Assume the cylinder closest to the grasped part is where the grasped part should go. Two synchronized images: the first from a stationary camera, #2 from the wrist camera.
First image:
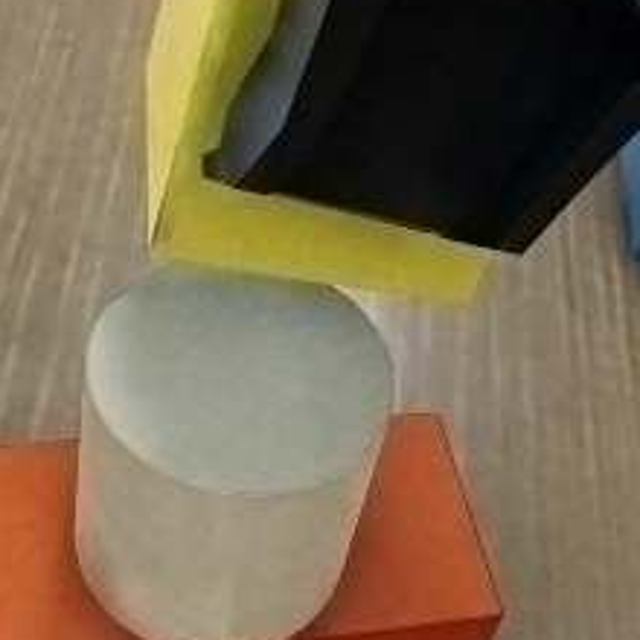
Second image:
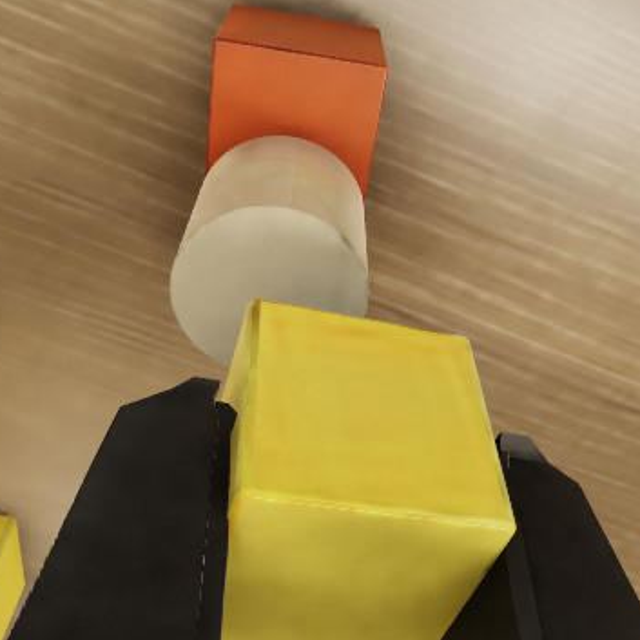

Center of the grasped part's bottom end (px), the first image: (299, 180)
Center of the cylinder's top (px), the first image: (243, 364)
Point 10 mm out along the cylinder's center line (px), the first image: (256, 294)
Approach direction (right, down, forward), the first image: [-0.18, 0.67, 0.72]
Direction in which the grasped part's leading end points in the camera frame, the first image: [-0.29, 0.72, 0.63]
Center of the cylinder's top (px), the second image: (270, 296)
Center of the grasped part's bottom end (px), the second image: (333, 393)
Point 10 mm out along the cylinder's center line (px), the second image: (264, 334)
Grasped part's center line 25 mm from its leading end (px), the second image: (342, 557)
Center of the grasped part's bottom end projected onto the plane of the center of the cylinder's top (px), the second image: (333, 335)
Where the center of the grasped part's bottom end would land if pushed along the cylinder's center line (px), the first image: (278, 282)
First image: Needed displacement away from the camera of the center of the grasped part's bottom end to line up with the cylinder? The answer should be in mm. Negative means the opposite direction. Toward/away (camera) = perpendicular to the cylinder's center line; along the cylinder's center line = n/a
-11
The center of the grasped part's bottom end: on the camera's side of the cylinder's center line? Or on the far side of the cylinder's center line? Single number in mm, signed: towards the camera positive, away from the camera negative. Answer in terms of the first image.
-11
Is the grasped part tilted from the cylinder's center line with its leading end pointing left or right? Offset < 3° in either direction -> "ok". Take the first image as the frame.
Left
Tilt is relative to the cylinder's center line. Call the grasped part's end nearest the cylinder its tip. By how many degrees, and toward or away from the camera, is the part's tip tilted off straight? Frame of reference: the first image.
6 degrees, toward the camera.
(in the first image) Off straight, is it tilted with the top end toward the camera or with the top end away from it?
Top away
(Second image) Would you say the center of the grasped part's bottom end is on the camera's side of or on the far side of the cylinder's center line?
Far side
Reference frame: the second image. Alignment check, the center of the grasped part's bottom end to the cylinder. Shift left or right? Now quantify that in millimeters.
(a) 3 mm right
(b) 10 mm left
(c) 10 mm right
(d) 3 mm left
b
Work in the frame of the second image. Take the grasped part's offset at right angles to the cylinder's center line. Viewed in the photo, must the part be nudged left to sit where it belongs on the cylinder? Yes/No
Yes
